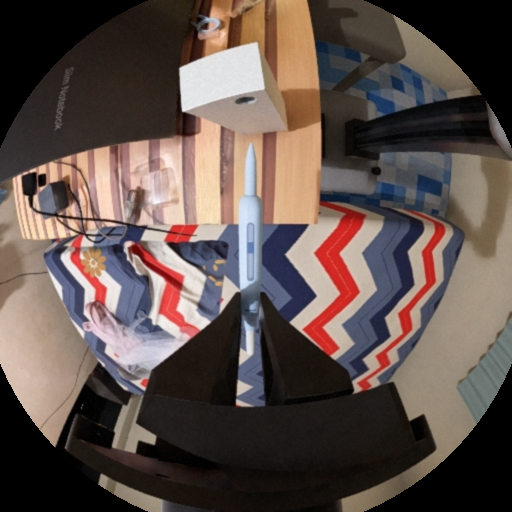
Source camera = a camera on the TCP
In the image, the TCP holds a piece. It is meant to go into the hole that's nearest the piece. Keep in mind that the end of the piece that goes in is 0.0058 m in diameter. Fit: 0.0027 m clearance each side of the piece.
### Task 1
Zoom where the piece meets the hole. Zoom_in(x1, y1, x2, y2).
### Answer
zoom_in(160, 60, 320, 220)
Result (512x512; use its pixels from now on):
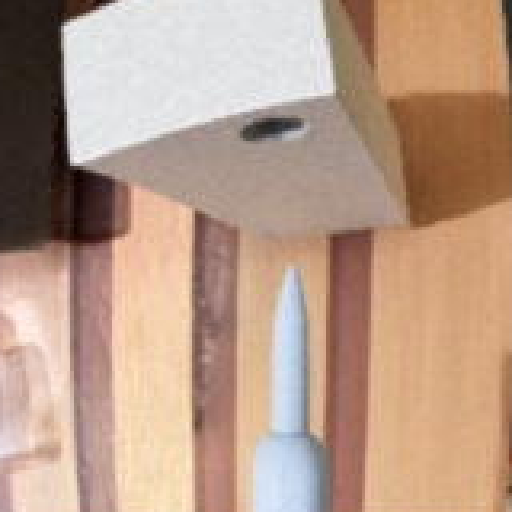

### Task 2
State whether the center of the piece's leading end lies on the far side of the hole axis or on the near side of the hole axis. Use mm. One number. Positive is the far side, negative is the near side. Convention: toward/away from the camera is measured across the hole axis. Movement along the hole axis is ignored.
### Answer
0

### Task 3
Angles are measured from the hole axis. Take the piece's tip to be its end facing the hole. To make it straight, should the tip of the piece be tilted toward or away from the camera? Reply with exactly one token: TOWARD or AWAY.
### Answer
TOWARD

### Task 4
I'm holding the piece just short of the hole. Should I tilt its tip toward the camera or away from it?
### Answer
Toward the camera.

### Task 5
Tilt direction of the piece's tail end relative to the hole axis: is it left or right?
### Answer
left

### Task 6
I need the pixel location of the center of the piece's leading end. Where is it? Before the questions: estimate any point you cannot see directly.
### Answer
(292, 265)

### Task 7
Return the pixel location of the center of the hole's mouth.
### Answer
(274, 130)

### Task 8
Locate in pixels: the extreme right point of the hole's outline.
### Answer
(311, 127)

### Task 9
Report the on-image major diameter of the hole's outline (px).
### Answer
72 px

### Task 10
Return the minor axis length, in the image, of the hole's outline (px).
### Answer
24 px

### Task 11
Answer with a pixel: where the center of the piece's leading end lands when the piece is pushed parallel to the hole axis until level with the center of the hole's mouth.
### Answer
(275, 129)

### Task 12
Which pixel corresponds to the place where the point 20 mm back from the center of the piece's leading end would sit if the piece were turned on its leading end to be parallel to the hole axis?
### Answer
(306, 387)
